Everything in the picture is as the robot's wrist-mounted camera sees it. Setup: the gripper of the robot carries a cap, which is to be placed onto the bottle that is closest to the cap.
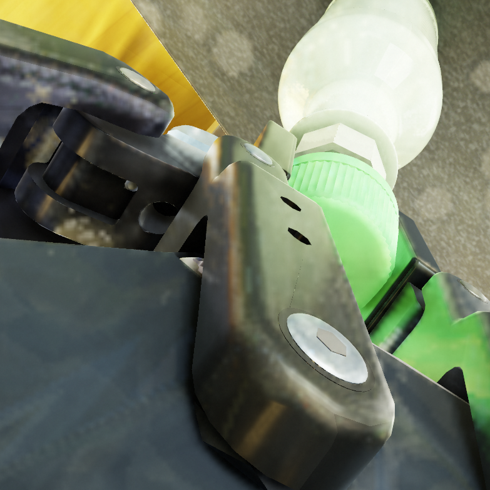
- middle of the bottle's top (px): (329, 192)
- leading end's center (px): (328, 214)
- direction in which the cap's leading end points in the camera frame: [0.17, -0.54, 0.83]
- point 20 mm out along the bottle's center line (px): (315, 238)
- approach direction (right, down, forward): [0.17, -0.46, 0.87]
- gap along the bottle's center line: 9.9 mm
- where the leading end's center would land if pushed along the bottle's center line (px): (334, 193)

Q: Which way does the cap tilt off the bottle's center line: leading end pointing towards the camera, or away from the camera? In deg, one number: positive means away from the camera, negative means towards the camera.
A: -5
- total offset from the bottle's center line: 1.0 mm
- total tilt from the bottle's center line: 5°
